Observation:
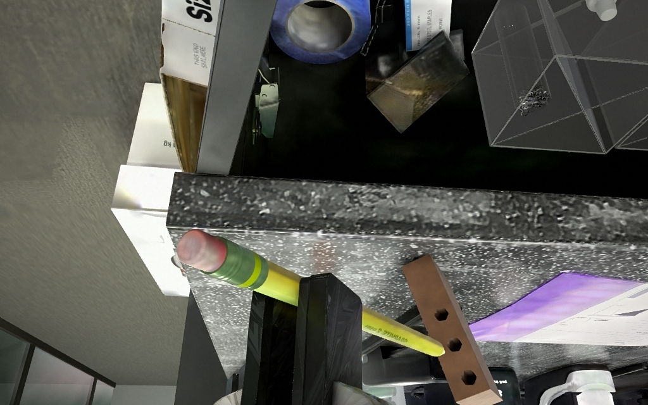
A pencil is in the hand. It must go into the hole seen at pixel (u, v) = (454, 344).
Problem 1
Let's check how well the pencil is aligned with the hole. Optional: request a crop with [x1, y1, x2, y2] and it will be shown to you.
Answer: [400, 305, 500, 405]
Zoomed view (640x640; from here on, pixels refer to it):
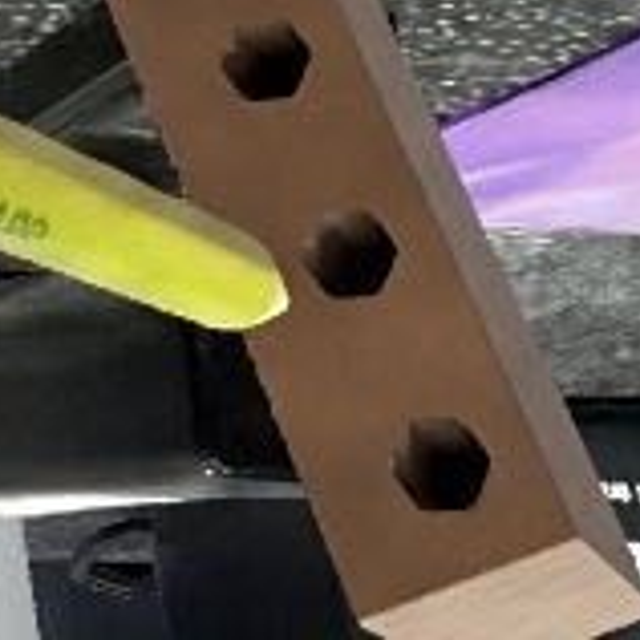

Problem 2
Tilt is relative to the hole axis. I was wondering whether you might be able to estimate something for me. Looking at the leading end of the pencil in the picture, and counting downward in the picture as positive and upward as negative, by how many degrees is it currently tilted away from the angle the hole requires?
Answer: -4.6°

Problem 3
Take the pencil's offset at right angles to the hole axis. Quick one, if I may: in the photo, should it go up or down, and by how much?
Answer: Up, 9 mm

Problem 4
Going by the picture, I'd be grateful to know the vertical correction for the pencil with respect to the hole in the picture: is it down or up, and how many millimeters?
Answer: Up, 9 mm

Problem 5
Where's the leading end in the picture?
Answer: [287, 304]

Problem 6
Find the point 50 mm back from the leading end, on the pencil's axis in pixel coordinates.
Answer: [97, 223]

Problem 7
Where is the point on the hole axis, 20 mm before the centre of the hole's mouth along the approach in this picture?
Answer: [298, 202]

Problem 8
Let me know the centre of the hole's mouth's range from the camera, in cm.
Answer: 28.8 cm

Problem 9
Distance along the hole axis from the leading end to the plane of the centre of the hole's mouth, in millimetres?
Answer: 24 mm

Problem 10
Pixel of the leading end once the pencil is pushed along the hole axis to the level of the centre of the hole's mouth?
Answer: [349, 358]

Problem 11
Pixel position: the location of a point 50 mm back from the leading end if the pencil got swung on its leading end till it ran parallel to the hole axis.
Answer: [121, 158]
